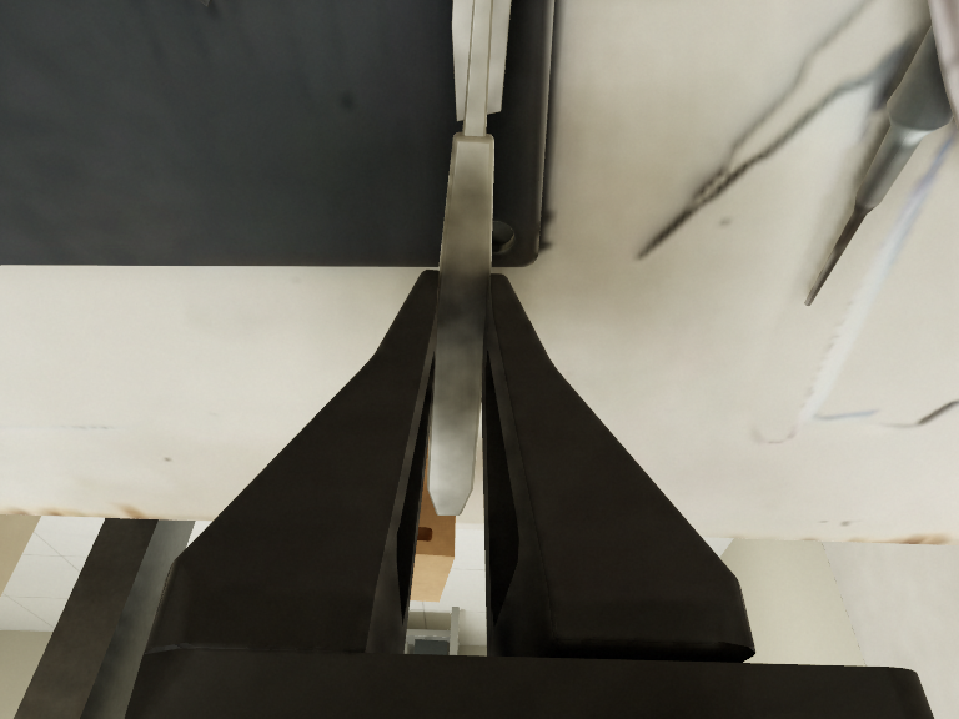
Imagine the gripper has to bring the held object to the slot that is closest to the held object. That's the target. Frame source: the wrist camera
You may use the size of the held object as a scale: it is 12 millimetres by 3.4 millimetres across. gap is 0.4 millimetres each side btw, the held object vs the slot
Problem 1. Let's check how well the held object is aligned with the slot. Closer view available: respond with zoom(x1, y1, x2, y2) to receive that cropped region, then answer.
zoom(350, 420, 520, 590)
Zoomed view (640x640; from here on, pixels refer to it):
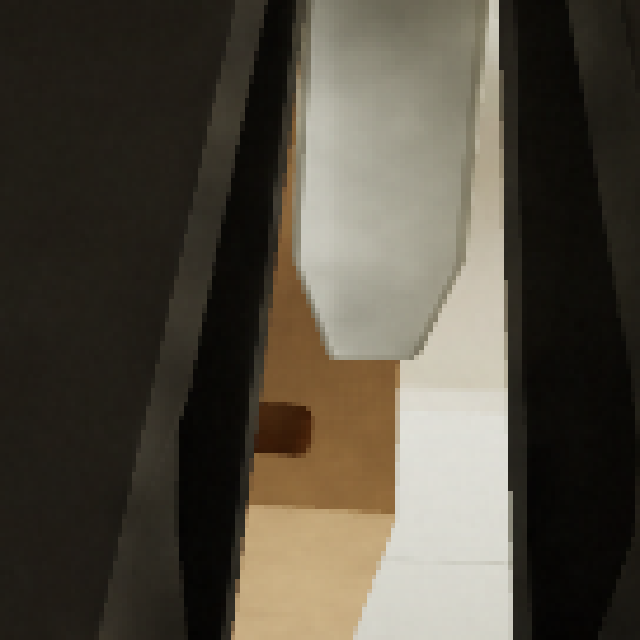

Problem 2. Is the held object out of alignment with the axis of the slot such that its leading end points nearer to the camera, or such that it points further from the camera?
Nearer

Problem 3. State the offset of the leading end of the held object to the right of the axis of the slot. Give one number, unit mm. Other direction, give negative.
9

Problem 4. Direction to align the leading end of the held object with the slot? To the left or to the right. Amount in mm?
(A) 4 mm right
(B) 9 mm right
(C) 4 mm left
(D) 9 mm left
D

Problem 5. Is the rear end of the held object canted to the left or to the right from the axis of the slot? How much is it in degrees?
Left, 8 deg
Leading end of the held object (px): (373, 346)
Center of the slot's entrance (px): (228, 425)
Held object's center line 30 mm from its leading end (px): (392, 46)
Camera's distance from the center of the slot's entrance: 18.6 cm
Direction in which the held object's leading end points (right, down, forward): [-0.07, 0.79, 0.61]
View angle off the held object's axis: 38 deg
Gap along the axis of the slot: 16 mm
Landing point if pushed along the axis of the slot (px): (343, 443)
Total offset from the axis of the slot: 9 mm
